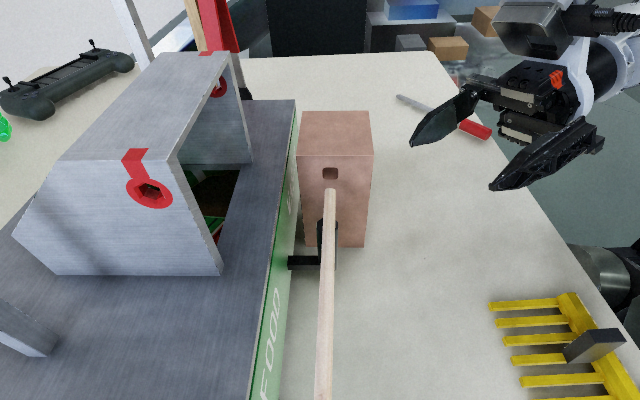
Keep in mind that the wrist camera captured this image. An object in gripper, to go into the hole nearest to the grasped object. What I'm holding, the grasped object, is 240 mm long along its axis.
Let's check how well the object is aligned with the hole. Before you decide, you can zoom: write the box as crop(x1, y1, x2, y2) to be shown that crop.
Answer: crop(280, 130, 380, 230)
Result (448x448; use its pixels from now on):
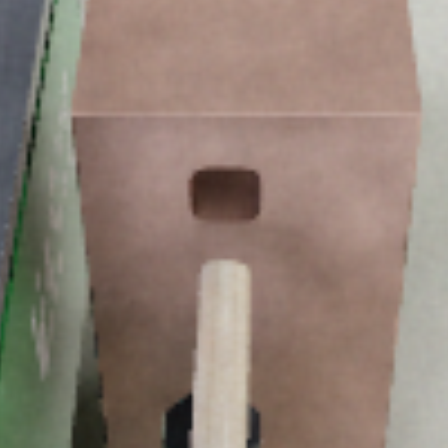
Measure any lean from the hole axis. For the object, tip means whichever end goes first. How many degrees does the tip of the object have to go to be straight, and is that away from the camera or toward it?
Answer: 6°, toward the camera
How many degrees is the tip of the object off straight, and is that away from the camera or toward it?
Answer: 6°, away from the camera
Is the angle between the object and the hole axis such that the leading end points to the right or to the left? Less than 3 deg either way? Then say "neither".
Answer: neither
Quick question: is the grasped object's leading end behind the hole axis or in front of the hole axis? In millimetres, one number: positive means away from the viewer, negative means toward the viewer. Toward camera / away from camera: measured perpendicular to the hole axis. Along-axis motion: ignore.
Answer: -2
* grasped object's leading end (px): (225, 278)
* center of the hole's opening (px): (225, 195)
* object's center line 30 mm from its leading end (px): (220, 408)
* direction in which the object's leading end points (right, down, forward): [0.05, -0.64, 0.77]
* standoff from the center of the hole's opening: 22 mm
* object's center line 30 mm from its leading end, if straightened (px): (221, 422)
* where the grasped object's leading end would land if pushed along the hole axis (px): (227, 187)
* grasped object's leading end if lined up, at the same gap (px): (223, 286)
